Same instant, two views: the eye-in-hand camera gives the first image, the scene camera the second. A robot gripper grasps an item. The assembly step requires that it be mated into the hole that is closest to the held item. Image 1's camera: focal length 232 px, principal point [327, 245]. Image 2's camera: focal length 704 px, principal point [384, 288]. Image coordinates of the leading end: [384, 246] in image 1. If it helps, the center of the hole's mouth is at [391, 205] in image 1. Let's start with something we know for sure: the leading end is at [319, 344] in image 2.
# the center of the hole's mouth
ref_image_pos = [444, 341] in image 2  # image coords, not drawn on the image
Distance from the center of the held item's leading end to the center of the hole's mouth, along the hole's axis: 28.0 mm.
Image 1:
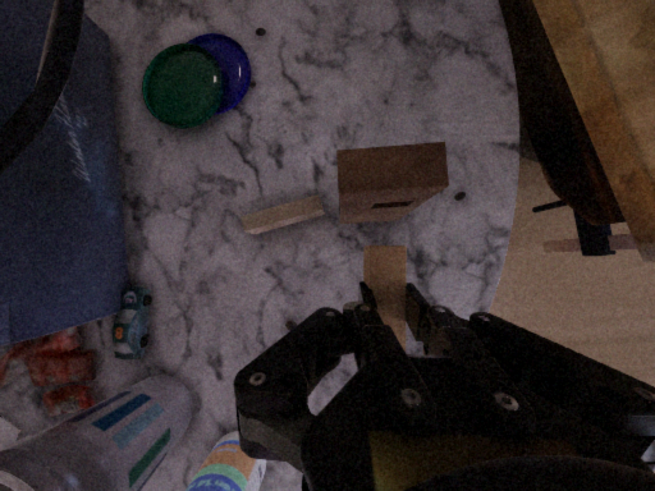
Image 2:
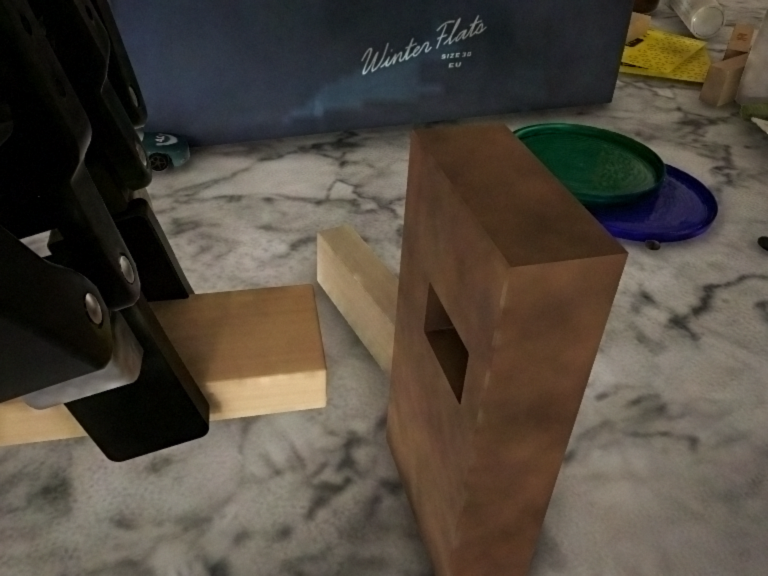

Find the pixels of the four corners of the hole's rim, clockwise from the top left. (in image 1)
[373, 203], [414, 200], [407, 206], [370, 208]

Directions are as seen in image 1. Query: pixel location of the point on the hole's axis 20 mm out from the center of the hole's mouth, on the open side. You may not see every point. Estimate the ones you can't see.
[393, 233]

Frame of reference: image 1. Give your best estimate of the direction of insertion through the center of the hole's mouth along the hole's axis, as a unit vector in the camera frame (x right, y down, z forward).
[-0.05, -1.00, 0.06]

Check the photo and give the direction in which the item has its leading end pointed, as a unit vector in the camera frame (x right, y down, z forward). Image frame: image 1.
[0.02, -1.00, 0.04]

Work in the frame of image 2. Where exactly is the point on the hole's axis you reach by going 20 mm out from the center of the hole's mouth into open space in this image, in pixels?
[360, 353]

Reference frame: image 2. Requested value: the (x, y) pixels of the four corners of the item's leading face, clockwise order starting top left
[313, 282], [327, 370], [326, 408], [313, 322]

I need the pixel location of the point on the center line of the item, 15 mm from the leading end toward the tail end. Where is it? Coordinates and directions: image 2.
[253, 351]

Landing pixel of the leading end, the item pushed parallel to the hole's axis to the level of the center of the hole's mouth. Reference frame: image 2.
[434, 327]

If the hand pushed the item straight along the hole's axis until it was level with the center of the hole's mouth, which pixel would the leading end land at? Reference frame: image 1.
[381, 206]

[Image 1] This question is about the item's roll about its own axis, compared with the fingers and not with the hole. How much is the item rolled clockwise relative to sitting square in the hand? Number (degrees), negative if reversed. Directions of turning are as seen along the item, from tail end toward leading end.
9.9

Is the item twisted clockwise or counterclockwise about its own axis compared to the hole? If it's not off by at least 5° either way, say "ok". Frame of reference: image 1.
clockwise

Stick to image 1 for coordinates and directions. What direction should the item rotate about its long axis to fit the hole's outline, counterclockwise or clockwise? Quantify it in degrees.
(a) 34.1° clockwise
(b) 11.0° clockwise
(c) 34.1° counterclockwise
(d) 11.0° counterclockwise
d

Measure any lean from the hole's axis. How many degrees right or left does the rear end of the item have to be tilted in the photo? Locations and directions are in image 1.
4.3° right.
